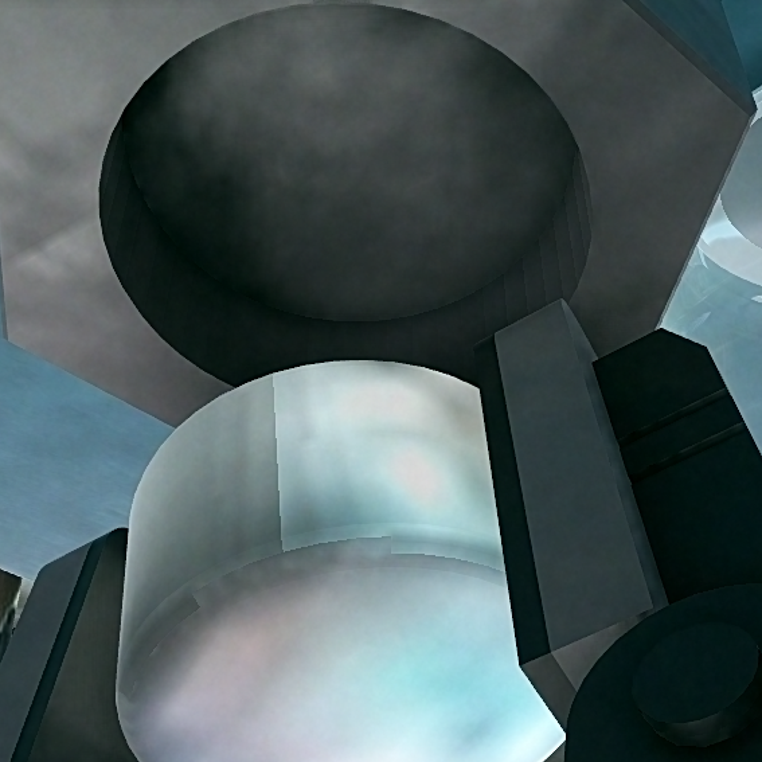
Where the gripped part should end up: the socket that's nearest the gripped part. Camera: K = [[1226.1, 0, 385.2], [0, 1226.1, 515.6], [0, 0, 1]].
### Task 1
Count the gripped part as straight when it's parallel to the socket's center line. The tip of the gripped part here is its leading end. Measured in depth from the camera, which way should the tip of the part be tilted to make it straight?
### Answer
Toward the camera

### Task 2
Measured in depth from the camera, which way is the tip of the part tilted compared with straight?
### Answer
Away from the camera

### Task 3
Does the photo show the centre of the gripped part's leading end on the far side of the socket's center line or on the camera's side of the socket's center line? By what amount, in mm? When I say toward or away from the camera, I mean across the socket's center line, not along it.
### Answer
far side, 16.2 mm

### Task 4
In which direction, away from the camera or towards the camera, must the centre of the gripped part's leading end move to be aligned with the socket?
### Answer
towards

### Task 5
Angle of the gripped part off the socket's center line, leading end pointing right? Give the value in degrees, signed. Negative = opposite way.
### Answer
-7

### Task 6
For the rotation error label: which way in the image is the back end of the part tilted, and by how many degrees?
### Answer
Right, 7°

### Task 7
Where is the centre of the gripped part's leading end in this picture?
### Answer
x=342, y=515

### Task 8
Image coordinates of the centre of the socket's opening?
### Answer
x=346, y=238

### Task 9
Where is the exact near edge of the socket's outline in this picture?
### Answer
x=355, y=1

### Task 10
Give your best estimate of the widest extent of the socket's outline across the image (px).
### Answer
495 px

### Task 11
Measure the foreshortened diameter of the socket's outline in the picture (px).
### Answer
407 px

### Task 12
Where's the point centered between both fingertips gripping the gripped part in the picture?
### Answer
x=358, y=574

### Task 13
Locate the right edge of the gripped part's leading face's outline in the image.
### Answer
x=545, y=506

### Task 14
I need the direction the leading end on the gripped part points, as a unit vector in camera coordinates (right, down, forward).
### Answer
[-0.12, -0.71, 0.70]

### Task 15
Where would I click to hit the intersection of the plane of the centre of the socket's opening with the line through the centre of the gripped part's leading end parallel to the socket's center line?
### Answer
x=346, y=397

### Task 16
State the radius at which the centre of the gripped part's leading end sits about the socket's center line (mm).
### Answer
16.2 mm
